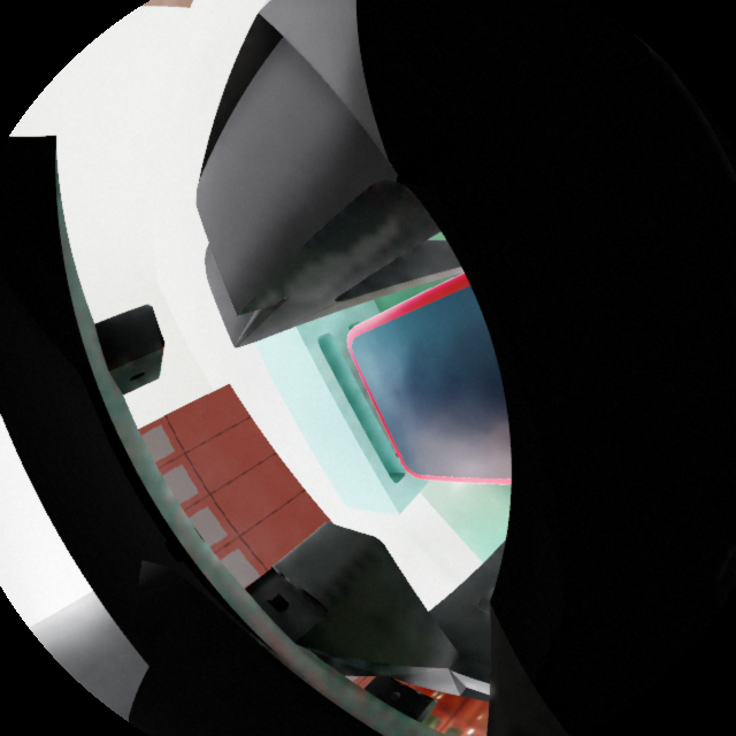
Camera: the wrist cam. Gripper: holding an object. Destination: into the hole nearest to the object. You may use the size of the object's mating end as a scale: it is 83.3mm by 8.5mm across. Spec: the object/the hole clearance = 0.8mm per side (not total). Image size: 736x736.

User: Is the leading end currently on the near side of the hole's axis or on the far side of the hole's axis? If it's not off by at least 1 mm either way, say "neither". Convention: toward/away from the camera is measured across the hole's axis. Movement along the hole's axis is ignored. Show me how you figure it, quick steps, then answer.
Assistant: Leading end at (380, 408), hole at (363, 411)
Gap along the axis ≈ 5.0 mm
Pushed straight in, it lands at (374, 410)
Its miss has a component of 11.2 px to the far side
Scale that way ≈ 1.56 px/mm
Offset = 11.2 / 1.56 = 7.2 mm
Answer: Far side
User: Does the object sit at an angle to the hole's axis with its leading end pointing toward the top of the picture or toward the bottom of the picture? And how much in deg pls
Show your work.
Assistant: Leading end at (380, 408)
50 mm back along its center line: (465, 395)
If it were straight, that would be at (463, 384)
The difference has a component of 11.0 px toward the bottom of the picture
At about 2.63 px/mm, that's 11.0 / 2.63 = 4.2 mm
Its tail end leans asin(4.2 / 50) = 5° that way, so its leading end points toward the top of the picture
Answer: Up, 5°
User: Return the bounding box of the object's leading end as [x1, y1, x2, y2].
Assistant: [343, 338, 412, 472]
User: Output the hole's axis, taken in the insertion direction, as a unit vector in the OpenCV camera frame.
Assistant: [-0.60, 0.27, 0.75]
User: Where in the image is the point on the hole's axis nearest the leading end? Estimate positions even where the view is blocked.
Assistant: (369, 409)
